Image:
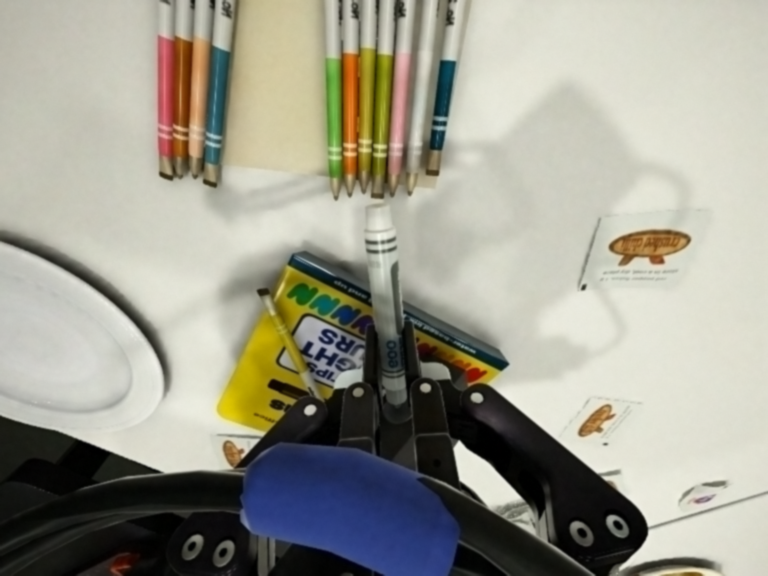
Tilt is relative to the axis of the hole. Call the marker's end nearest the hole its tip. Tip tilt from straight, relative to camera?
7° toward the camera.
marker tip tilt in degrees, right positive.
-7
